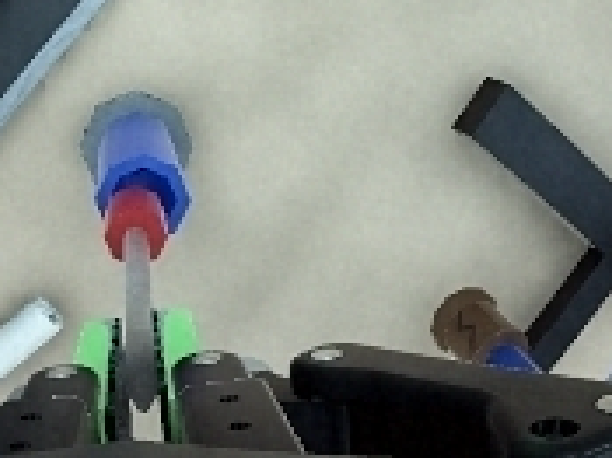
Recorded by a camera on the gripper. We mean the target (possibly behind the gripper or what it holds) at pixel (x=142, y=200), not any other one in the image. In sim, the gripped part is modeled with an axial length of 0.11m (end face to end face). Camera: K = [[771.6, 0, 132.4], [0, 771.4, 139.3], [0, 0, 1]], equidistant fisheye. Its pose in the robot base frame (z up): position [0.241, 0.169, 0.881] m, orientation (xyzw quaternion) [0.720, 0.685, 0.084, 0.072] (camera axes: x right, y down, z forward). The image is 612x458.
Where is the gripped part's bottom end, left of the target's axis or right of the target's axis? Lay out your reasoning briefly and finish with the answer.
Leading end at (135, 213), target at (142, 200)
Gap along the axis ≈ 8.7 mm
Pushed straight in, it lands at (134, 205)
Its miss has a component of 9.1 px left
Scale that way ≈ 2.97 px/mm
Offset = 9.1 / 2.97 = 3.1 mm
=> Left

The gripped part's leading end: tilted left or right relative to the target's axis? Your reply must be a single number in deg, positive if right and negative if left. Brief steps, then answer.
Leading end at (135, 213)
50 mm back along its center line: (137, 278)
If it were straight, that would be at (139, 272)
The difference has a component of 2.7 px left
At about 3.77 px/mm, that's 2.7 / 3.77 = 0.7 mm
Its back end leans asin(0.7 / 50) = 1° that way, so its leading end points right
=> 1

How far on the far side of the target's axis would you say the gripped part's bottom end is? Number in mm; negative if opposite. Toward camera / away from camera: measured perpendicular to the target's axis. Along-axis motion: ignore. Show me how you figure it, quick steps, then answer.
Leading end at (135, 213), target at (142, 200)
Gap along the axis ≈ 8.7 mm
Pushed straight in, it lands at (134, 205)
Its miss has a component of 4.2 px farther from the camera
Scale that way ≈ 2.83 px/mm
Offset = 4.2 / 2.83 = 1.5 mm
=> 1.5

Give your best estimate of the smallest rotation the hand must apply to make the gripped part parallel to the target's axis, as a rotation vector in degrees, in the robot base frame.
[-1, -2, 0]

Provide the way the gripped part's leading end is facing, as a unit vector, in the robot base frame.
[-0.04, 0.01, -1.00]

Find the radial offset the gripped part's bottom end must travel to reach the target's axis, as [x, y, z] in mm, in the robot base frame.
[-1.6, 3.0, 0.0]

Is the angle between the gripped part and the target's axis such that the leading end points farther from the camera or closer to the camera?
Closer

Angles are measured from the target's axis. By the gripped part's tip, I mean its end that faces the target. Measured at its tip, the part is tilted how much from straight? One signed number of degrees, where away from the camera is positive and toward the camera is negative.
-2°

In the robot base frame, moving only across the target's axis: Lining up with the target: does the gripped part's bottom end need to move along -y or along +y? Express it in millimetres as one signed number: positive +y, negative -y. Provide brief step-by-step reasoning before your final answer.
Move right ≈ 3.1 mm, along [-0.05, 1.00, 0.00]
Move farther from the camera ≈ -1.5 mm, along [1.00, 0.05, 0.00]
y: 3.1 × 1.0 + -1.5 × 0.05 = 3.0 mm
=> 3.0
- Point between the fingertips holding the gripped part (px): (141, 365)
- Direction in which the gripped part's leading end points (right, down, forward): [-0.01, -0.26, 0.97]
